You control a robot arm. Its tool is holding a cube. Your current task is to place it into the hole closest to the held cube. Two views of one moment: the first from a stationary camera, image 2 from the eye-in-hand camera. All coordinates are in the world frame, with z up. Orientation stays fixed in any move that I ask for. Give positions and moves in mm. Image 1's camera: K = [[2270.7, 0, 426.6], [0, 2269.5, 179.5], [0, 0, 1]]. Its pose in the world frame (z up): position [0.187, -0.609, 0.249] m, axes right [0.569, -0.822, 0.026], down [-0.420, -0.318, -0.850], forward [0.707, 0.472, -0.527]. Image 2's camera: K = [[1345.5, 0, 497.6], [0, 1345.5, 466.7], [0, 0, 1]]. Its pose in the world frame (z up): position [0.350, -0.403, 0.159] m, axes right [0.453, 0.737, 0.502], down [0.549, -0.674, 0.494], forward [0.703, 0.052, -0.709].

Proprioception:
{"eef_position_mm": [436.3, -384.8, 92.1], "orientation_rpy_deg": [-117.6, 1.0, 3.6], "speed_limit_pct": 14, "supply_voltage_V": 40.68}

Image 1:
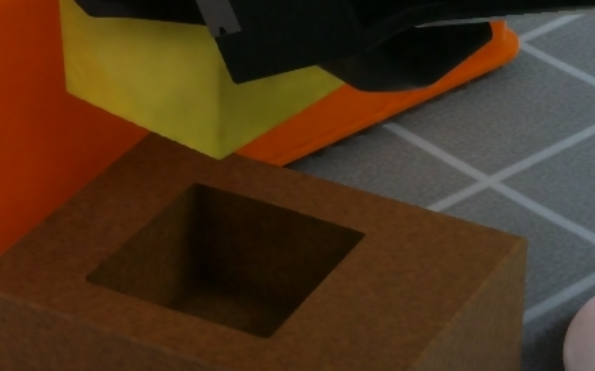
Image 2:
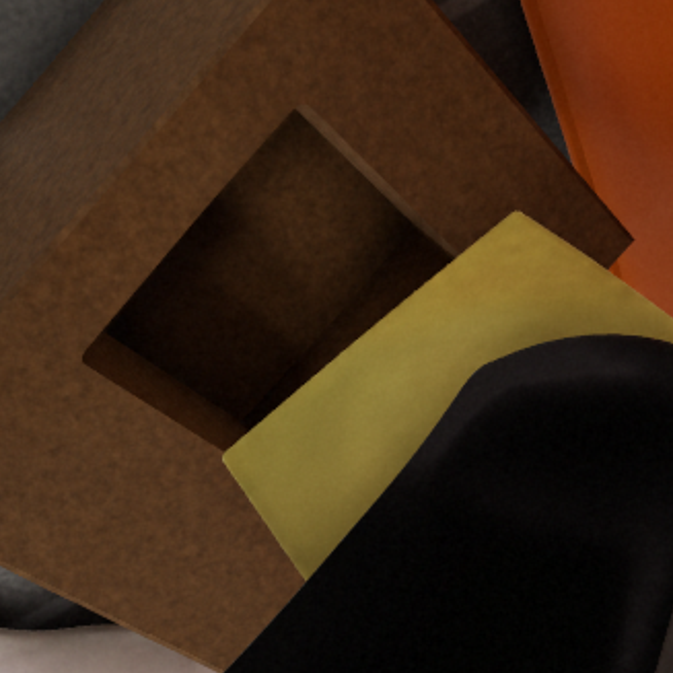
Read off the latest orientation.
[-117.6, 1.0, 3.6]
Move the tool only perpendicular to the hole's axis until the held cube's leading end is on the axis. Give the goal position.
[436.7, -386.9, 92.1]
